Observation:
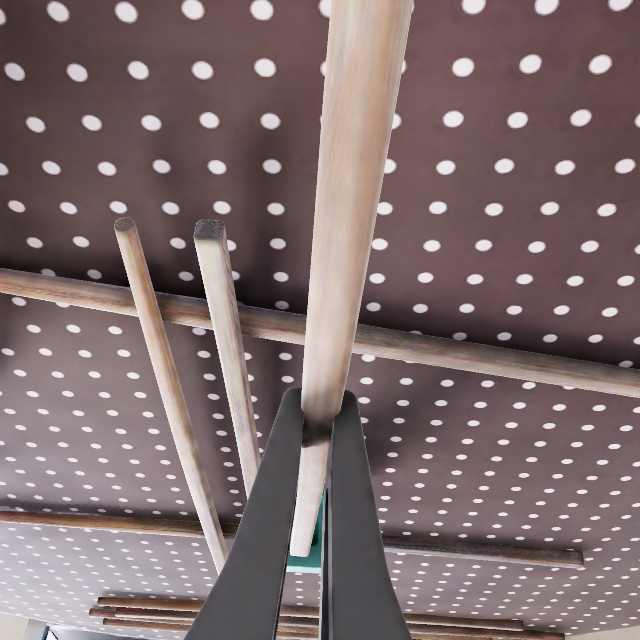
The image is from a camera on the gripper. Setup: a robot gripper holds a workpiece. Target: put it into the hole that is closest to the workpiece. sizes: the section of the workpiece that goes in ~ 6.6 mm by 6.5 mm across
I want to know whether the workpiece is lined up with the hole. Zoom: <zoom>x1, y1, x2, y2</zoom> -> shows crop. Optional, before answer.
<zoom>240, 500, 340, 600</zoom>
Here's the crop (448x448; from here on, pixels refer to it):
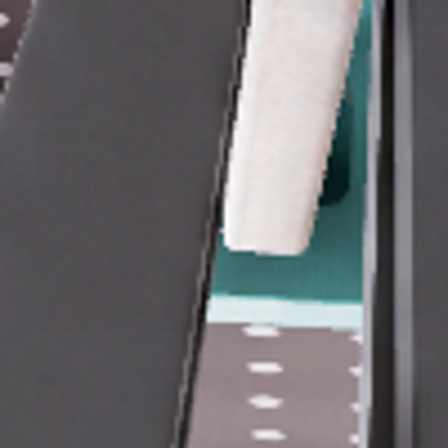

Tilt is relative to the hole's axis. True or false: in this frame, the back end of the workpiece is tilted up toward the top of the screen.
True

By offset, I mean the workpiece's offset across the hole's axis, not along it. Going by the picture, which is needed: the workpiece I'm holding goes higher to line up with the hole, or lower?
higher

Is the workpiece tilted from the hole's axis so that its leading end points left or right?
left

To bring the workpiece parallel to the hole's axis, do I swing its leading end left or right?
right
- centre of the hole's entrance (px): (286, 135)
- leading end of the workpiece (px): (268, 209)
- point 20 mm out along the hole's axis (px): (277, 100)
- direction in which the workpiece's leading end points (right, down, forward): [-0.05, 0.46, 0.88]
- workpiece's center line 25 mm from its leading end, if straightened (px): (253, 172)
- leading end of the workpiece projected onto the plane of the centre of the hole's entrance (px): (269, 211)
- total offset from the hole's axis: 5.7 mm
